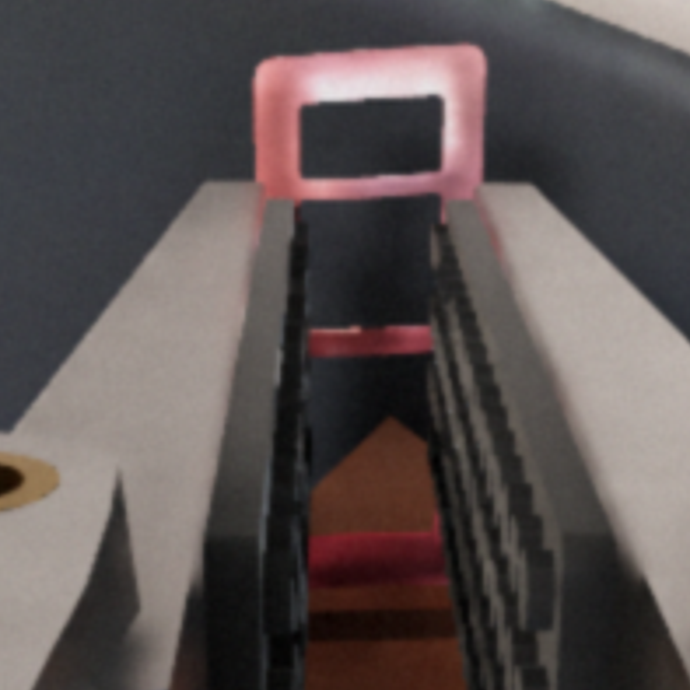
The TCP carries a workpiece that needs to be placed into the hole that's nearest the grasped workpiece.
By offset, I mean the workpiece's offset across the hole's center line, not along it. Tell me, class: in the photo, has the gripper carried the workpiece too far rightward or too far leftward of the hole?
It has carried it too far leftward.

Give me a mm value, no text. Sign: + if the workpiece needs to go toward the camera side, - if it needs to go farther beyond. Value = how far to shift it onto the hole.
2

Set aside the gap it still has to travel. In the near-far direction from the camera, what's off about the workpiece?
It's too far from the camera.

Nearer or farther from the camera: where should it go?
nearer

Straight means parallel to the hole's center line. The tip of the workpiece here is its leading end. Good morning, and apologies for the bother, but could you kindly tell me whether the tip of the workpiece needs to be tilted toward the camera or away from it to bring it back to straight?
Away
